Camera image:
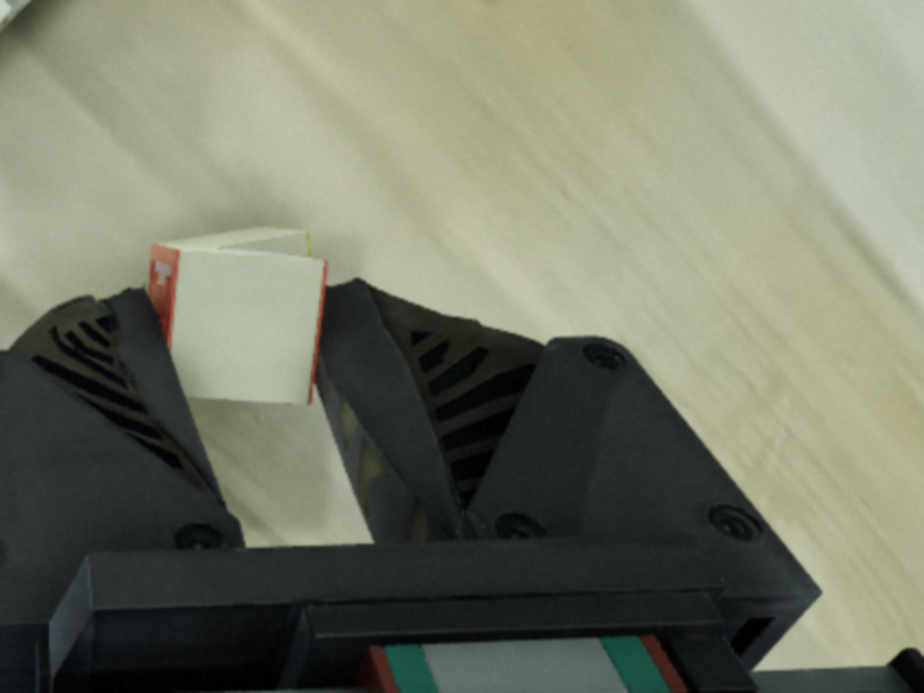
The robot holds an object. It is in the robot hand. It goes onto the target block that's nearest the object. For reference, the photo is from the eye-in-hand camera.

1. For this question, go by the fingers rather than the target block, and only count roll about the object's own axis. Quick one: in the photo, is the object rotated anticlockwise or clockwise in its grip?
It's rotated clockwise in its grip.
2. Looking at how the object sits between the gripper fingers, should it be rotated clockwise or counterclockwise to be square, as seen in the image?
Counterclockwise
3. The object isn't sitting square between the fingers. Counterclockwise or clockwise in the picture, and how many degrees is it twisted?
Clockwise, 5°
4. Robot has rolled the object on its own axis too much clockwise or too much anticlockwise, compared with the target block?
clockwise
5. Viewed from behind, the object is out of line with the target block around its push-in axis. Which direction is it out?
Clockwise
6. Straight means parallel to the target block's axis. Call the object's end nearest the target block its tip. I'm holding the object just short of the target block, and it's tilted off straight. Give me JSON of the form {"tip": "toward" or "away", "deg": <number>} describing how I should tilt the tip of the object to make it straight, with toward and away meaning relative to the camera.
{"tip": "toward", "deg": 6}
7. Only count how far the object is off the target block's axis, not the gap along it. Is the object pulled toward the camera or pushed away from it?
pulled
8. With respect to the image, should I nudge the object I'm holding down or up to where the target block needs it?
up
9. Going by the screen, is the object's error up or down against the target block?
The error is down on the screen.
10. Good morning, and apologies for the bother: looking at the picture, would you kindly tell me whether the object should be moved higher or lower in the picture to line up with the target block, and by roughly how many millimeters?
Higher, by 5.1 mm
